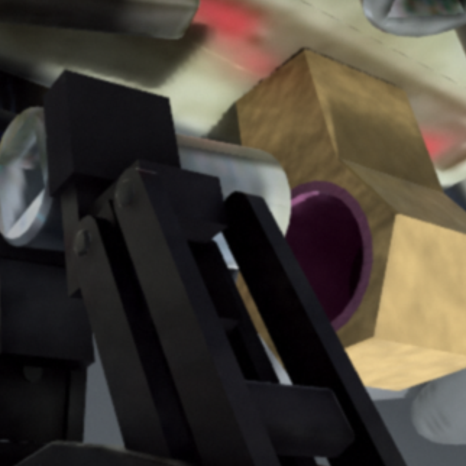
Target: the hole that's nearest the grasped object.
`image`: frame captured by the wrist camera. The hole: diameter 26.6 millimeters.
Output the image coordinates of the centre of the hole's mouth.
[307, 259]
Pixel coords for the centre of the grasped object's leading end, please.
[252, 209]
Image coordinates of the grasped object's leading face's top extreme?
[262, 150]
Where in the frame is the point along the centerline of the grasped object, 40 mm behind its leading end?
[48, 179]
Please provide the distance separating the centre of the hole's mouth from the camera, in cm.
17.4 cm
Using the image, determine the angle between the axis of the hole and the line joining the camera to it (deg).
44°
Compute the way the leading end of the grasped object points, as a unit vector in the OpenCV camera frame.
[0.85, 0.16, 0.51]
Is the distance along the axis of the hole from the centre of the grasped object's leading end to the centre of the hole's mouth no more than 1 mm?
No
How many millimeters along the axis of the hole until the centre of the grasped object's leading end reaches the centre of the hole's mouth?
21.8 mm
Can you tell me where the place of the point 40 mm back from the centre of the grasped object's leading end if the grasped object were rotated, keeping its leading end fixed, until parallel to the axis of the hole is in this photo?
[55, 155]
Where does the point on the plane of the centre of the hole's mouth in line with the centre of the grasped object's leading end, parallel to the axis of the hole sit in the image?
[338, 232]
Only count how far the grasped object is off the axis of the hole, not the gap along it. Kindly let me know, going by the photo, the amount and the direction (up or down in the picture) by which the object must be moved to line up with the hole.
Down, 6.4 mm
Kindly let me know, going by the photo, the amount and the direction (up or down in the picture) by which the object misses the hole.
Up, 6.4 mm
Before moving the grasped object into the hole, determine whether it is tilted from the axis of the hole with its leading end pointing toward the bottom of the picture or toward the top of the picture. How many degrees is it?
Up, 5°
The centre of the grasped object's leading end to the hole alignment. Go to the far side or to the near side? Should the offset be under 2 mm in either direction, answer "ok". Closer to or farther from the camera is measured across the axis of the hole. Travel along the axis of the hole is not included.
Far side
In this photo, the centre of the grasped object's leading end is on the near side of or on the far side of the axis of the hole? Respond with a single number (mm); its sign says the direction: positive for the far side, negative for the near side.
-6.0
